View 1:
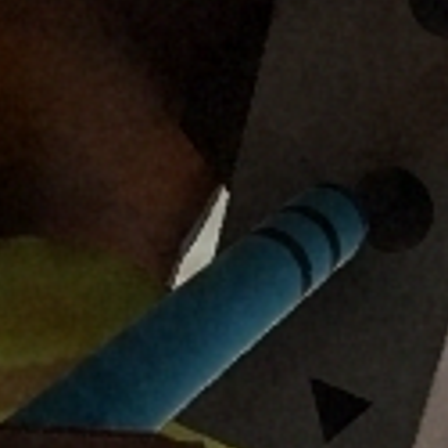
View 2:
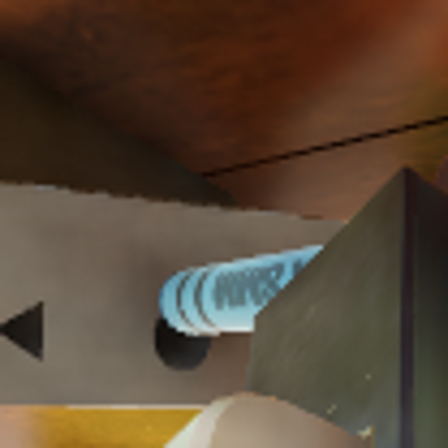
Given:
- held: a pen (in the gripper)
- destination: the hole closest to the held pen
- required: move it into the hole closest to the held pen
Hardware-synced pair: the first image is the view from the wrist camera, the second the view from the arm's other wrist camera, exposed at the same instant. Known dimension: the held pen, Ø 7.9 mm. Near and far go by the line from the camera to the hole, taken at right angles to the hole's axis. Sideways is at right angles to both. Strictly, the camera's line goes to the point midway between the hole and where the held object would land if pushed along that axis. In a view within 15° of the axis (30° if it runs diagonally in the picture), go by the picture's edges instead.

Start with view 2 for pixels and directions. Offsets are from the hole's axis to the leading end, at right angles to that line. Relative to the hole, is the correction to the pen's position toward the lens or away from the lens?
Away from the lens
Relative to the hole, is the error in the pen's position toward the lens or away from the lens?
Toward the lens
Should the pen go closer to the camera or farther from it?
Farther
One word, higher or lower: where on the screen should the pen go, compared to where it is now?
lower
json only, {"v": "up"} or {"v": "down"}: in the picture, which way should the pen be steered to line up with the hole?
{"v": "down"}
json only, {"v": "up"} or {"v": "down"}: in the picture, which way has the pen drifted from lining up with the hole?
{"v": "up"}
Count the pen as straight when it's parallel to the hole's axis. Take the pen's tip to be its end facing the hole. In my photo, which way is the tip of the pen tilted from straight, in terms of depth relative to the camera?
Away from the camera
